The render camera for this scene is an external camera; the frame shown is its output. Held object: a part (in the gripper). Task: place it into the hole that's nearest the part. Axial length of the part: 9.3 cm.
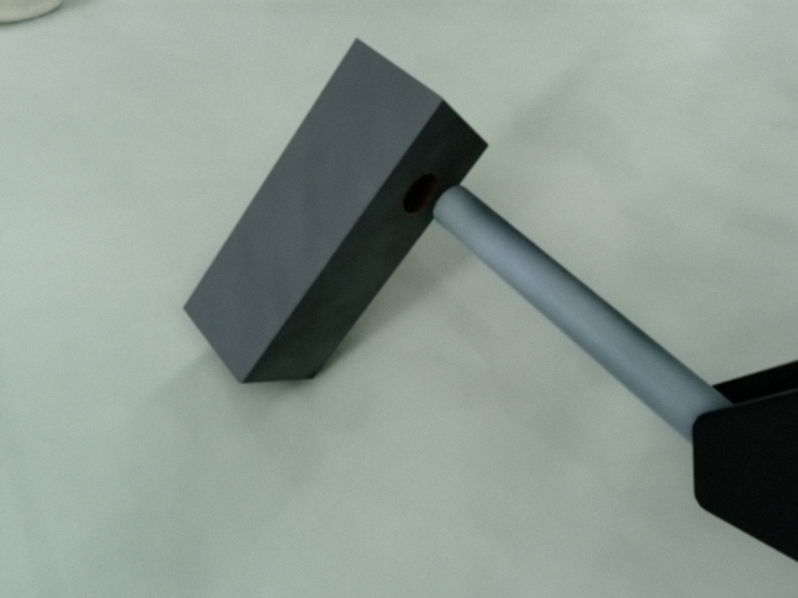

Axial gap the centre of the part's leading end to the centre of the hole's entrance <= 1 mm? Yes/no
no

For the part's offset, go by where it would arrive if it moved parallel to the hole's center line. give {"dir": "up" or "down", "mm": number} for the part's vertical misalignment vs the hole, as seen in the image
{"dir": "up", "mm": 2.4}

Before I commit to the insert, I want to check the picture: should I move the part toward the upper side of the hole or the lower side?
Move it toward the lower side in the picture.
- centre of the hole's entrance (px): (420, 193)
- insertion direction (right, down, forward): [-0.65, -0.63, 0.42]
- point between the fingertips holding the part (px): (696, 443)
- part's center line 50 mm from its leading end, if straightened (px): (636, 354)
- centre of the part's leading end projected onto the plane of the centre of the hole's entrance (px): (428, 186)
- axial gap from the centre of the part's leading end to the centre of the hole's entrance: 6.2 mm

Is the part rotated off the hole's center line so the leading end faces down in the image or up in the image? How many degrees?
up, 1°
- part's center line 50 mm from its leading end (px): (632, 357)
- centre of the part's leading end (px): (447, 201)

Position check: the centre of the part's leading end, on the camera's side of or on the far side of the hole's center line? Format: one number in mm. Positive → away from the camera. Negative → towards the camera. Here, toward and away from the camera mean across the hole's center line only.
0.4
